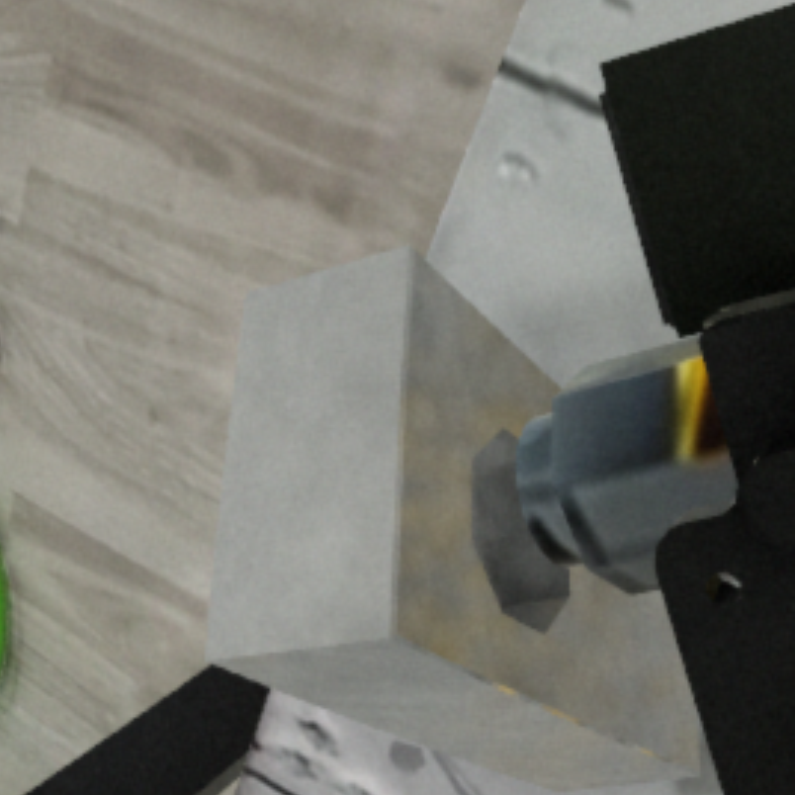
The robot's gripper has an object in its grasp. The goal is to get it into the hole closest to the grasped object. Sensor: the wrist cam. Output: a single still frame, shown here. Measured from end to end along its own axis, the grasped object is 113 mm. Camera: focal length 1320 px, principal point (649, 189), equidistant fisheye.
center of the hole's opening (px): (523, 531)
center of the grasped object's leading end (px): (553, 492)
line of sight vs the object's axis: 66°
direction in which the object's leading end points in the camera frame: [-0.91, 0.28, 0.29]
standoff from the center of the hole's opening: 15.4 mm
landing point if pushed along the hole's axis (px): (456, 511)

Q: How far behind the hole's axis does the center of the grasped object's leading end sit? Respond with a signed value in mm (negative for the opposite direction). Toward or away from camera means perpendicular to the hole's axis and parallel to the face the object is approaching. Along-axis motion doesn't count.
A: -20.2

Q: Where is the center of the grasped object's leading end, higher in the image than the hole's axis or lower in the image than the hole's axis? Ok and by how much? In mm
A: 4.7 mm higher
